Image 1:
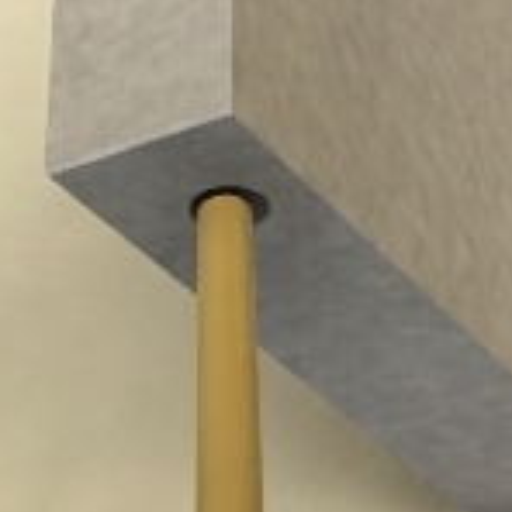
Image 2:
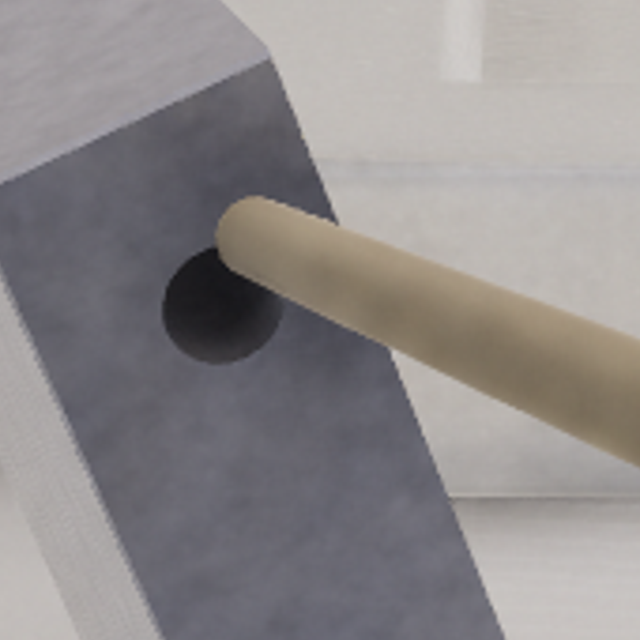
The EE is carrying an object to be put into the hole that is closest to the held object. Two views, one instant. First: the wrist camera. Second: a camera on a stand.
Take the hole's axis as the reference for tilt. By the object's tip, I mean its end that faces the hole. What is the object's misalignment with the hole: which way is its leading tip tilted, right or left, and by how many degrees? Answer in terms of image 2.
Left, 3.2 degrees
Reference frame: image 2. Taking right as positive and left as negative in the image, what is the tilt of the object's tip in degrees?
-3.2°
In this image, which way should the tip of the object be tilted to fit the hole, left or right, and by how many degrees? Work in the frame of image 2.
Right, 3.2 degrees
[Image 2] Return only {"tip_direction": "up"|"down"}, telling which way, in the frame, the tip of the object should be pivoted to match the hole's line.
{"tip_direction": "up"}
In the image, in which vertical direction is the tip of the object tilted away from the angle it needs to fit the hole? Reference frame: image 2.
Down
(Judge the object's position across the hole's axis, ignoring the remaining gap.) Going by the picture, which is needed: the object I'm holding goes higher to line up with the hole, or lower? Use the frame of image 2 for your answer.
lower
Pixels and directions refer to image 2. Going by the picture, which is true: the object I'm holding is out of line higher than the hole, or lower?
higher
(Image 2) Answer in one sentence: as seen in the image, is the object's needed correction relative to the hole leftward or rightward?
Its needed correction is leftward.
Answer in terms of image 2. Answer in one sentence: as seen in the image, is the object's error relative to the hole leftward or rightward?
Its error is rightward.
